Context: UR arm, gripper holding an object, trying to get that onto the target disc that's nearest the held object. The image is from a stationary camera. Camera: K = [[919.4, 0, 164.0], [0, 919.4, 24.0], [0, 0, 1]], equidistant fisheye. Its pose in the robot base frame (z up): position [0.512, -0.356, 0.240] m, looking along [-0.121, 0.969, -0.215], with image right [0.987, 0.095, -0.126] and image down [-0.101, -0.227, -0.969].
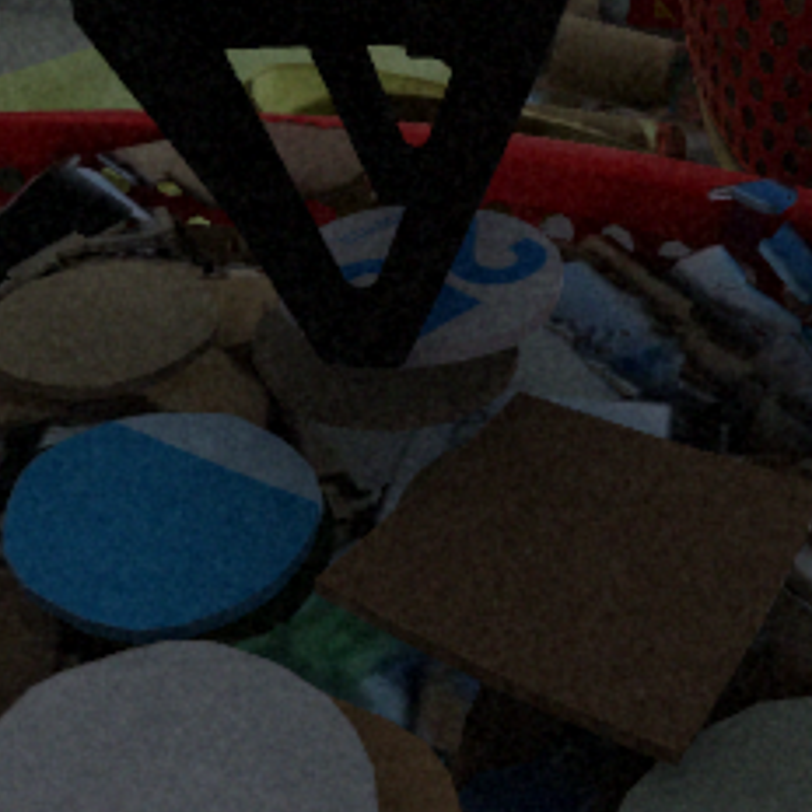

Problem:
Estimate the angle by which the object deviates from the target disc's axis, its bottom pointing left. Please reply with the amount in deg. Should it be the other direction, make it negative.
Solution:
1
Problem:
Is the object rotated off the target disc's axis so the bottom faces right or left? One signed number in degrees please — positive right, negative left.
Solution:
-1
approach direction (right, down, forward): [0.13, 0.97, 0.21]
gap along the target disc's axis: 13 mm
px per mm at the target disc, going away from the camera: 2.6
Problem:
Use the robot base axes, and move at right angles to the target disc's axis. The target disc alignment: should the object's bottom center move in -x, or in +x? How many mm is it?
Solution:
-x, 6 mm
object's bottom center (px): (418, 283)
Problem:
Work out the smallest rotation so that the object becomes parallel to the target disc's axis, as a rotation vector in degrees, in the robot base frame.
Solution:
[0, -1, 0]
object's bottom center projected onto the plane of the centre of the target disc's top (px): (419, 336)
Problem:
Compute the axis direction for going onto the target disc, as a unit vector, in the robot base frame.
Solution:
[0.00, 0.00, -1.00]
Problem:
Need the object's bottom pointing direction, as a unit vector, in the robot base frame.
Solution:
[-0.02, 0.00, -1.00]
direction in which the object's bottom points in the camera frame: [0.11, 0.97, 0.22]
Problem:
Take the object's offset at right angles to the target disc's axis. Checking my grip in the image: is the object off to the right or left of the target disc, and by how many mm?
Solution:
Right, 7 mm
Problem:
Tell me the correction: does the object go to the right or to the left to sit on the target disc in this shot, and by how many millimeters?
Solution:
To the left, 7 millimeters
